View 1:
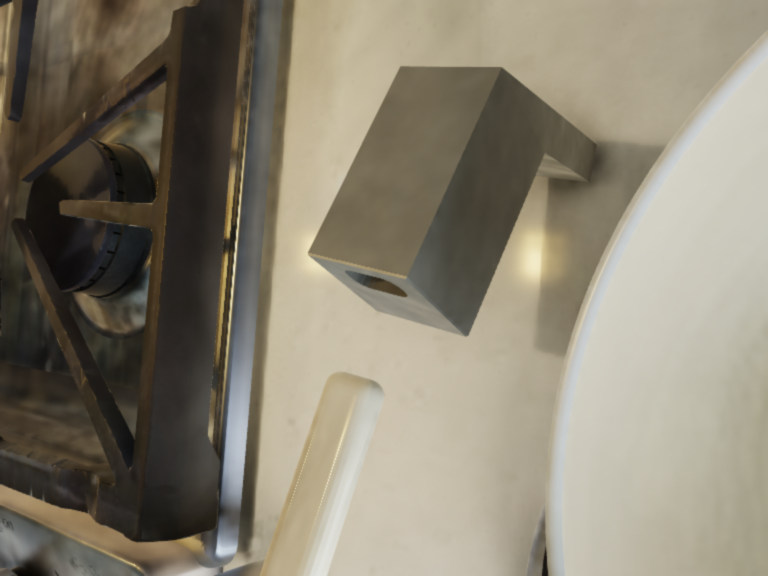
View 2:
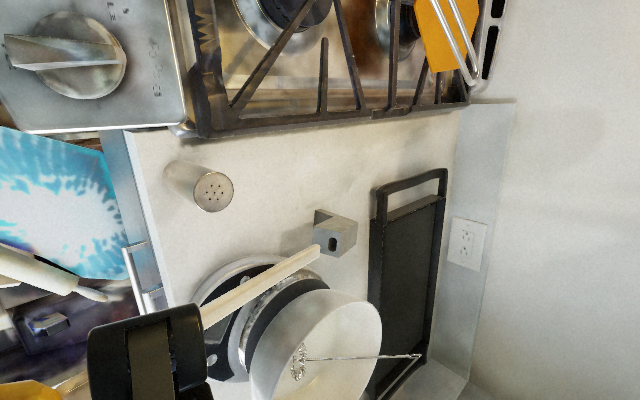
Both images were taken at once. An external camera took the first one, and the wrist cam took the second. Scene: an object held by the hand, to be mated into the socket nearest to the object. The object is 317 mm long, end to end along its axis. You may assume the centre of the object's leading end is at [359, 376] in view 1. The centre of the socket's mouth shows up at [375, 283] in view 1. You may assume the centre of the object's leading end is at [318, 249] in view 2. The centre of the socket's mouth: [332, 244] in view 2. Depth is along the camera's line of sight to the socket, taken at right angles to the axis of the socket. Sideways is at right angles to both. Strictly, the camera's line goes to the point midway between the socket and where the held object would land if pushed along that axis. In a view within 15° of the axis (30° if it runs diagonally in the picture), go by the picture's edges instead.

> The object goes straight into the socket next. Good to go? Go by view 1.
No. Swing the object's back end 7 deg left and 3 deg toward the camera, pivoting on its leading end. Move the object 5 mm left and 5 mm toward the camera. Then slide it straight in.
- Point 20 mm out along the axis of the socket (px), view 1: [340, 360]
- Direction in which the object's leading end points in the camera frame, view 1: [0.30, -0.94, 0.17]
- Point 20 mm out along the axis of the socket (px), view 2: [324, 249]
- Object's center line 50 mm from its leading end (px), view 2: [287, 267]
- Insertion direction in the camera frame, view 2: [0.45, -0.14, 0.88]
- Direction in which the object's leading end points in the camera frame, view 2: [0.56, -0.18, 0.81]
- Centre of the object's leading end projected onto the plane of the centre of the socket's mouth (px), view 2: [326, 244]
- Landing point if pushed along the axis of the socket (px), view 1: [394, 297]

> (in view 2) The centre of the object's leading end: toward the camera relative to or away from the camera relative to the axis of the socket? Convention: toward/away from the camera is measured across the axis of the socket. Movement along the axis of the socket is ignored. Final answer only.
Away

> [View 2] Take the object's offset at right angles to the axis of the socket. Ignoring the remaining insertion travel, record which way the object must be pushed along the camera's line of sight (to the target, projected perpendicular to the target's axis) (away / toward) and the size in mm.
Toward, 6 mm
